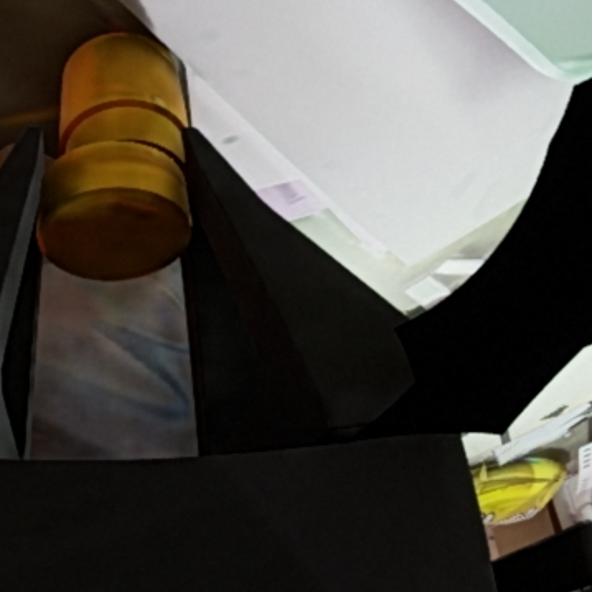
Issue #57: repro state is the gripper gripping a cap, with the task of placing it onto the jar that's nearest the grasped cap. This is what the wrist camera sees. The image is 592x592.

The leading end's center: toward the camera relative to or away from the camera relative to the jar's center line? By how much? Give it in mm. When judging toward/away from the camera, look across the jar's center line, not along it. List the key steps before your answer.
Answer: Leading end at [112, 194], jar at [127, 187]
Gap along the axis ≈ 1.2 mm
Pushed straight on, it lands at [112, 190]
Its miss has a component of 1.8 px away from the camera
Scale that way ≈ 3.65 px/mm
Offset = 1.8 / 3.65 = 0.5 mm
=> away, 0.5 mm
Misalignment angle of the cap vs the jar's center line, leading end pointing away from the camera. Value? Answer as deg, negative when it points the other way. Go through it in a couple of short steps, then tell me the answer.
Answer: If it were straight, the cap would be seen about 45° from end-on
It's seen about 48° from end-on
Its rear end leans 48 - 45 = 3° away from the camera, so its leading end points toward the camera
=> -3
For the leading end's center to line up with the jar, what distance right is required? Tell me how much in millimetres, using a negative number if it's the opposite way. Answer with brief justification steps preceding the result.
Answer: Leading end at [112, 194], jar at [127, 187]
Gap along the axis ≈ 1.2 mm
Pushed straight on, it lands at [112, 190]
Its miss has a component of 15.3 px left
Scale that way ≈ 5.15 px/mm
Offset = 15.3 / 5.15 = 3.0 mm
=> 3.0
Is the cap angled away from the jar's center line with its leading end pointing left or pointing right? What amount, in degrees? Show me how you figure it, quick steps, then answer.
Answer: Leading end at [112, 194]
10 mm back along its center line: [114, 235]
If it were straight, that would be at [113, 233]
The difference has a component of 0.6 px right
At about 5.48 px/mm, that's 0.6 / 5.48 = 0.1 mm
Its rear end leans asin(0.1 / 10) = 1° that way, so its leading end points left
=> left, 1 degree
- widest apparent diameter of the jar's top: 126 px
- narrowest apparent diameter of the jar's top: 89 px
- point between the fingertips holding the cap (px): [111, 149]
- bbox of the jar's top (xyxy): [64, 139, 190, 229]
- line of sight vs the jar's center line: 45 degrees
